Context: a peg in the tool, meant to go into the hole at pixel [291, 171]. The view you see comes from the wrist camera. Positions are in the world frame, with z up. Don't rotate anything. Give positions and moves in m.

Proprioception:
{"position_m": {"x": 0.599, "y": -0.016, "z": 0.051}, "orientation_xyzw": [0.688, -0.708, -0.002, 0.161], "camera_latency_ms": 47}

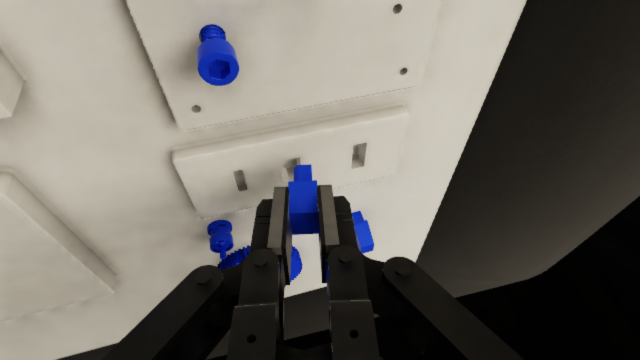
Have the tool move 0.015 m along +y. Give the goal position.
{"x": 0.599, "y": -0.001, "z": 0.051}
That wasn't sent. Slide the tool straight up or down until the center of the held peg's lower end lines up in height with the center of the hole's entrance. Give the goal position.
{"x": 0.599, "y": -0.016, "z": 0.034}
